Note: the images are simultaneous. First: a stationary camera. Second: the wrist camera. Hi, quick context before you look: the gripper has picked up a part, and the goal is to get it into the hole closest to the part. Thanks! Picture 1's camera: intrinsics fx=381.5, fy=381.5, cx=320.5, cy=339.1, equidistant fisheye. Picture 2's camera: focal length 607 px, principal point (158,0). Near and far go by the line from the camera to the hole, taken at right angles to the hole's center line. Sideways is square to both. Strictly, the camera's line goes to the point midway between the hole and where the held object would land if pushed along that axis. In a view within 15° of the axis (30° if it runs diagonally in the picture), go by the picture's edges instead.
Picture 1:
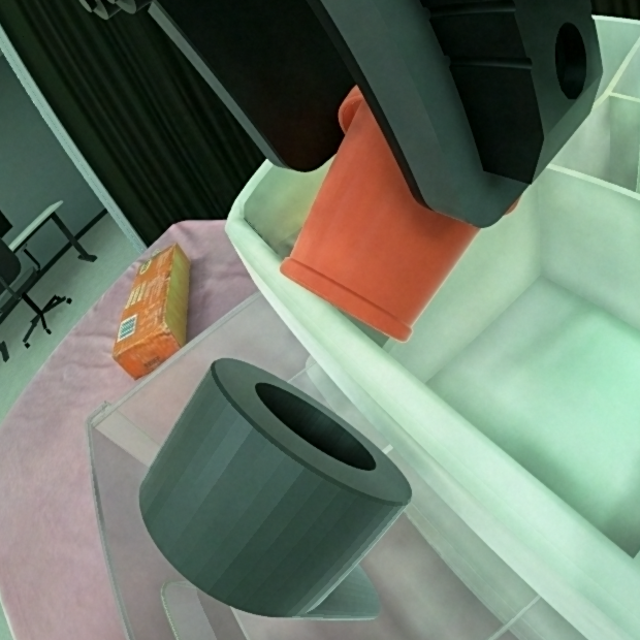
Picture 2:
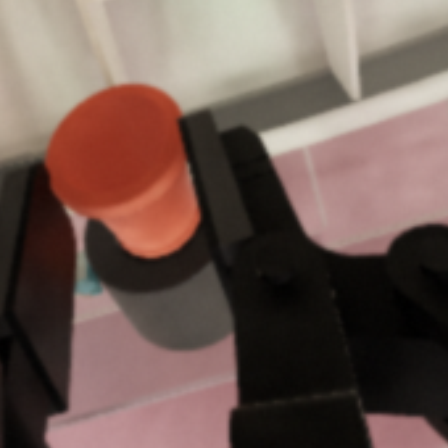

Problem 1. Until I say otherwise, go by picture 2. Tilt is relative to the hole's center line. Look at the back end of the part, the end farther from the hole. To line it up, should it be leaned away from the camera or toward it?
Away
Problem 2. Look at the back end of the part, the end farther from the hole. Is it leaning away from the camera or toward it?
Toward it
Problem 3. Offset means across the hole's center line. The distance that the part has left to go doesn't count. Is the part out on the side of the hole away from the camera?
No
